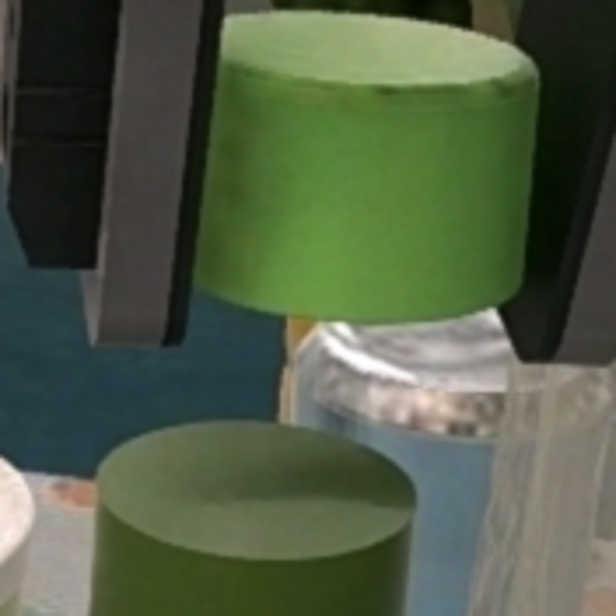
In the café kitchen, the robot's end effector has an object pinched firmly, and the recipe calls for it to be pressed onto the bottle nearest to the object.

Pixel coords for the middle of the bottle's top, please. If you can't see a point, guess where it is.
(257, 485)

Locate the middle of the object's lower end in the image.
(341, 264)

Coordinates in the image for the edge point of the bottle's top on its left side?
(95, 472)

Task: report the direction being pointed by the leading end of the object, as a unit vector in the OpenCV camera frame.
[-0.07, 0.95, 0.30]

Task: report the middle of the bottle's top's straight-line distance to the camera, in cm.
17.9 cm

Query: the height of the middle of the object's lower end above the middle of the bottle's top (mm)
17 mm

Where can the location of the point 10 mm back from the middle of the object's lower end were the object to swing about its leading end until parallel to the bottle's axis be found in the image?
(351, 145)

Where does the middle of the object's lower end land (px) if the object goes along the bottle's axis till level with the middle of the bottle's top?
(325, 461)

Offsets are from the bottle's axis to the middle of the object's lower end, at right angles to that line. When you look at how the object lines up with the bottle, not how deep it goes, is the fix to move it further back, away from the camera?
No

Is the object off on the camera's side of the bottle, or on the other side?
the other side

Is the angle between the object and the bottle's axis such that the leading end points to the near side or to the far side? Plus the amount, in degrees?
Near side, 1 degree
